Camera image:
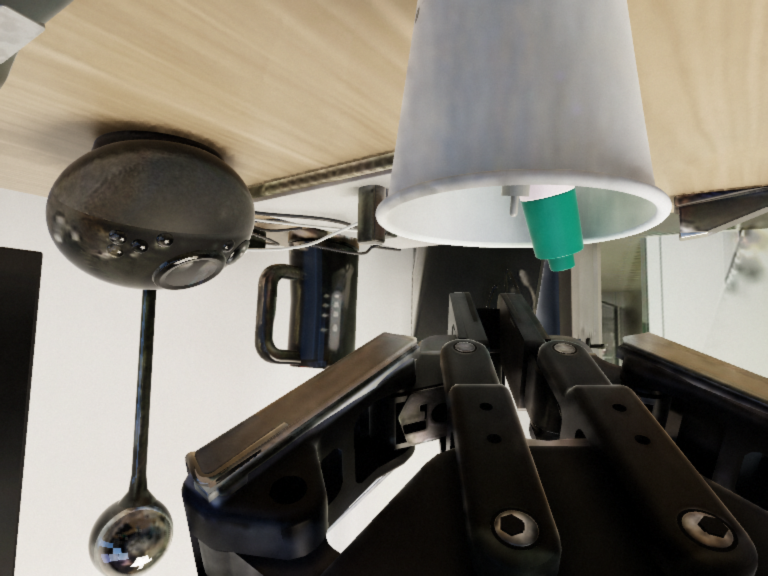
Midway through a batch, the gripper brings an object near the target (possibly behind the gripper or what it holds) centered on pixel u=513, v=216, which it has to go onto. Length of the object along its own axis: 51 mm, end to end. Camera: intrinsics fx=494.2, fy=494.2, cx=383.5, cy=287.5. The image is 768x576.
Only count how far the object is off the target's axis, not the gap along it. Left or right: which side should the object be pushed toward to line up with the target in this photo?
right
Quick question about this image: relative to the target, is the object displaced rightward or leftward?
It's displaced leftward.
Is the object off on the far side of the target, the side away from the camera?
Yes
